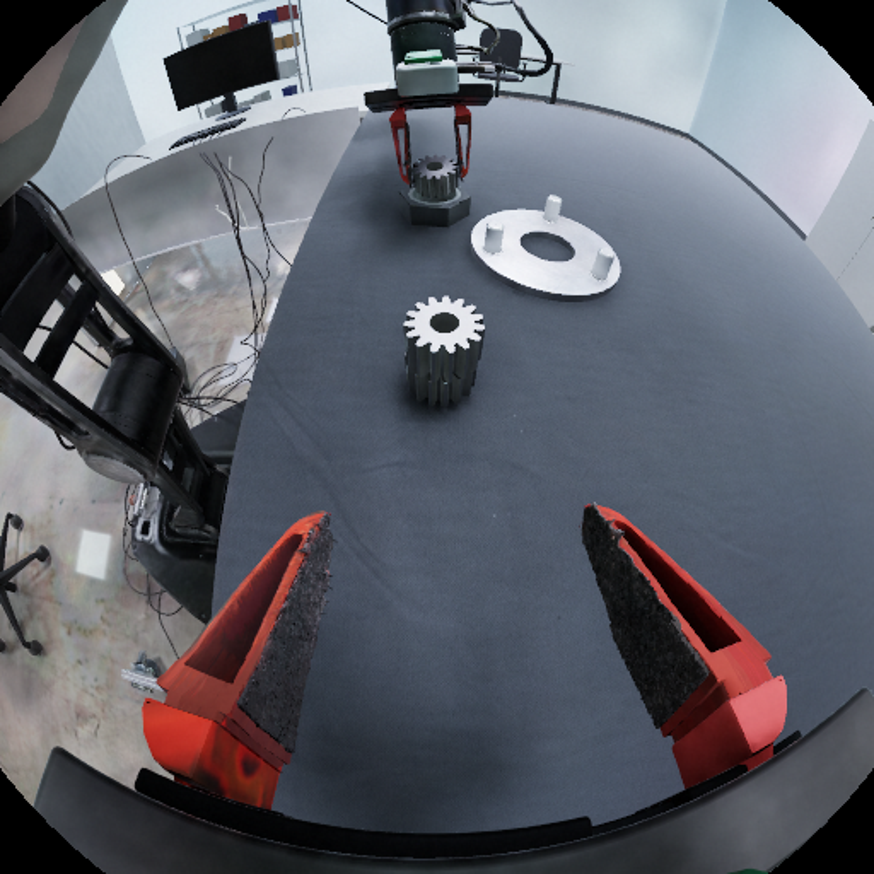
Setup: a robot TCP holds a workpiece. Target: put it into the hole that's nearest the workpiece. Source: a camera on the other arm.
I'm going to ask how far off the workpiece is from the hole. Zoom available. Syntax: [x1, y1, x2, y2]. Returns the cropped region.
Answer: [340, 90, 520, 270]
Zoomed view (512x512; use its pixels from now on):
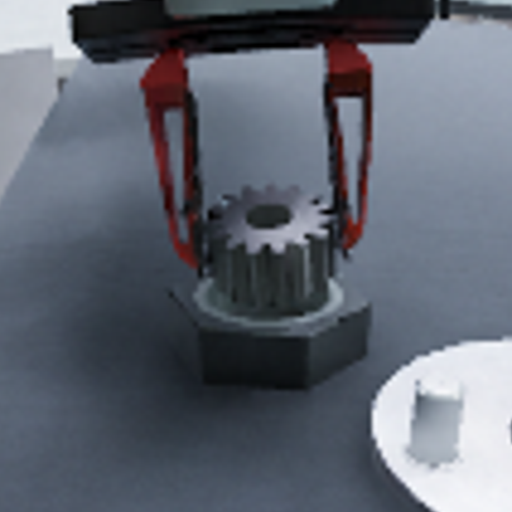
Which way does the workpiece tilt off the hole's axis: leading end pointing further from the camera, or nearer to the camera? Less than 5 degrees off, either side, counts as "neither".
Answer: further
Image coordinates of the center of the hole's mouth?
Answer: (268, 293)
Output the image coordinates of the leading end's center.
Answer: (273, 273)
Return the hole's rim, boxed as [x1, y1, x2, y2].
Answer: [206, 269, 331, 320]
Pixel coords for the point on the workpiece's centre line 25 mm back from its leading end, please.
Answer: (268, 217)
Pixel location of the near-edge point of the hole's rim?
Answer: (268, 320)
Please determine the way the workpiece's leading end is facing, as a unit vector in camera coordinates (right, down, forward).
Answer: [0.06, 0.24, 0.97]
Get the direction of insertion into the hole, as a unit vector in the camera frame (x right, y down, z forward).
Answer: [-0.01, 0.47, 0.88]
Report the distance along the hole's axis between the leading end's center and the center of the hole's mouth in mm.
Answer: 8.8 mm
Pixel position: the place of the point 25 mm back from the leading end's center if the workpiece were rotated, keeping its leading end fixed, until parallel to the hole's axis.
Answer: (274, 208)
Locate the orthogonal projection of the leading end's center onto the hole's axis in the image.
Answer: (268, 272)
